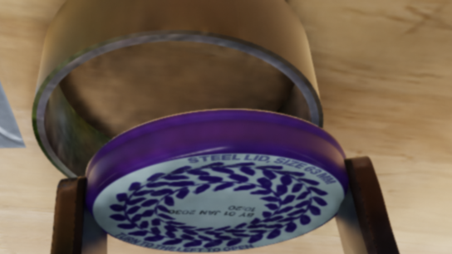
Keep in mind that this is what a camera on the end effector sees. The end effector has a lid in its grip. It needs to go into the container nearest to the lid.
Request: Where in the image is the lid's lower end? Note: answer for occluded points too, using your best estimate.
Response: (215, 180)
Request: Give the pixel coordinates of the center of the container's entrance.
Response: (179, 140)
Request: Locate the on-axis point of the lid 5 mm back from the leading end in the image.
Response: (217, 198)
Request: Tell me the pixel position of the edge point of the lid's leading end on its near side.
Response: (220, 107)
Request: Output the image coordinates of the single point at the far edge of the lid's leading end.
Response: (212, 225)
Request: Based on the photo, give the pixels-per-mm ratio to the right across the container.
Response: 3.4
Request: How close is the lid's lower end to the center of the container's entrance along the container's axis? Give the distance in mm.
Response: 17 mm
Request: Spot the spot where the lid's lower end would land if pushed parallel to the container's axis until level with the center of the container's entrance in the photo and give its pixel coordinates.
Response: (213, 128)
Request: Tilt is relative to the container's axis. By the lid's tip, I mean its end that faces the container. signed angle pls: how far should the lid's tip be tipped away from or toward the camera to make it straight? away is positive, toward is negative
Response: +5°
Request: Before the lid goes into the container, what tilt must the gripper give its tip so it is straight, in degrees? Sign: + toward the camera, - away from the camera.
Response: -5°
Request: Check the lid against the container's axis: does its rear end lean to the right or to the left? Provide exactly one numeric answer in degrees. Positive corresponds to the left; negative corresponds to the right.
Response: -2
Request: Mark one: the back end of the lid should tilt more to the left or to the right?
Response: left
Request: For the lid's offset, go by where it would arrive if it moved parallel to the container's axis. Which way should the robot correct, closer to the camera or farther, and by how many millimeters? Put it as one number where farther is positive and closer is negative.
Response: +6 mm
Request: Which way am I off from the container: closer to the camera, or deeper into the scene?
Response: Closer to the camera.
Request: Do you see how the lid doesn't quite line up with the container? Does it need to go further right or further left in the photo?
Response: It needs to go further left.
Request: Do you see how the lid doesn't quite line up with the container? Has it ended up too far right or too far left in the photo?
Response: It's ended up too far right.
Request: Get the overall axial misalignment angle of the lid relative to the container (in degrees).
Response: 6°
